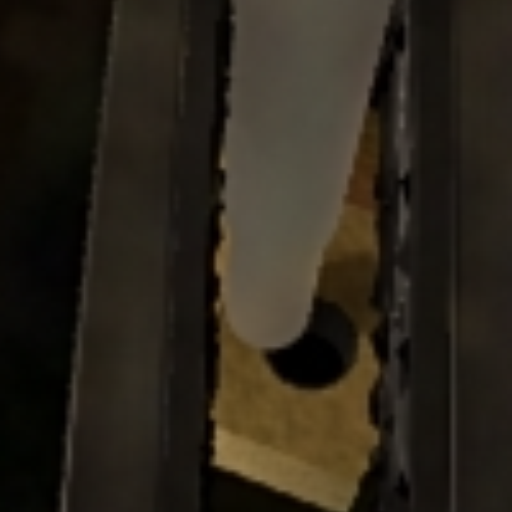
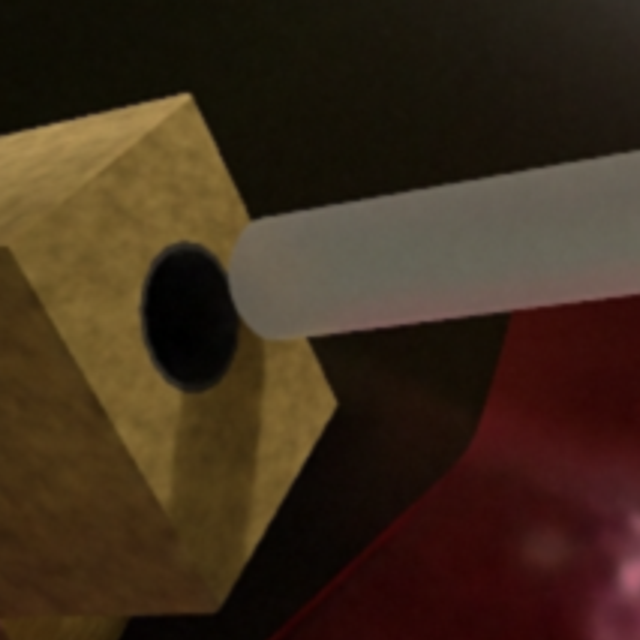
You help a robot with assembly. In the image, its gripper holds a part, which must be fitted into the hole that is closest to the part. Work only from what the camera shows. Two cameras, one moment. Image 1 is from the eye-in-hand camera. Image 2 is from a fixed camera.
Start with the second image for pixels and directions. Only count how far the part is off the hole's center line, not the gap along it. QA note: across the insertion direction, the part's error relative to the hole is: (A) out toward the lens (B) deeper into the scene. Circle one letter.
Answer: B
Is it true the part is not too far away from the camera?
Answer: No
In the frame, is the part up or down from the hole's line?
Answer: It's up from the line in the frame.
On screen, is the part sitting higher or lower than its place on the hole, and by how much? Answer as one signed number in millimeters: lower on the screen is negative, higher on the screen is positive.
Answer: +2 mm
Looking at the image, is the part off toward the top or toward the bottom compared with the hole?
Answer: It's off toward the top of the image.
